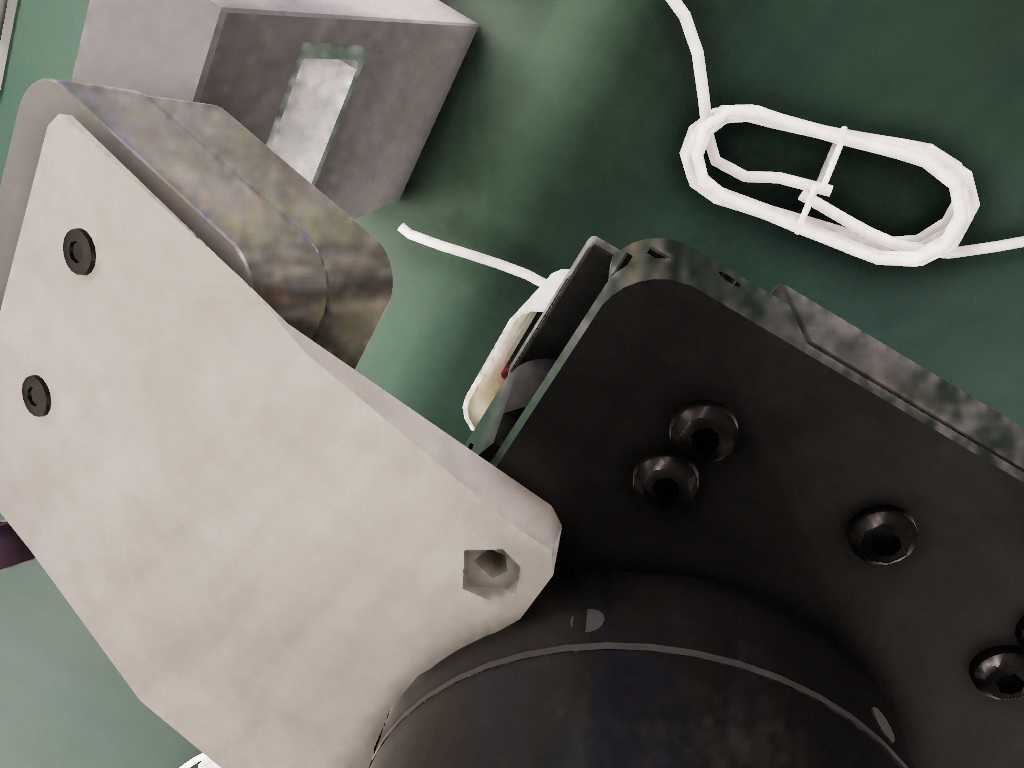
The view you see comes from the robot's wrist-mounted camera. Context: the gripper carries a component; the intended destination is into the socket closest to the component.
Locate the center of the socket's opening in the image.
[304, 136]
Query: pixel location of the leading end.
[505, 335]
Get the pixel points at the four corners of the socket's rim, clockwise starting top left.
[303, 58], [361, 56], [305, 199], [244, 220]
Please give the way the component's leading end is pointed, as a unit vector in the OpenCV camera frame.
[-0.85, -0.53, 0.02]
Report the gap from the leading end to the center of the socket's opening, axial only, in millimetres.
57.8 mm
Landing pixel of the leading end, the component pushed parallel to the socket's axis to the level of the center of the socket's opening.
[272, 190]
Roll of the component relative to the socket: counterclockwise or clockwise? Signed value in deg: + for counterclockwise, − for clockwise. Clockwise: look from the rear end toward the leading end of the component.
+7
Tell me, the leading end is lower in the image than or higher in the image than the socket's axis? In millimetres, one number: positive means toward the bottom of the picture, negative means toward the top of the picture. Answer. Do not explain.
+13.1
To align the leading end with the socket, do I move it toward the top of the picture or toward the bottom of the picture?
up
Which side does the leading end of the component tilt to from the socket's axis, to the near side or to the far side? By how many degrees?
near side, 1°
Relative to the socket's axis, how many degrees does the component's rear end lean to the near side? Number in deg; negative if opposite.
-1
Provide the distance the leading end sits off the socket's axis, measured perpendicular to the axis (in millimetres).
13.1 mm
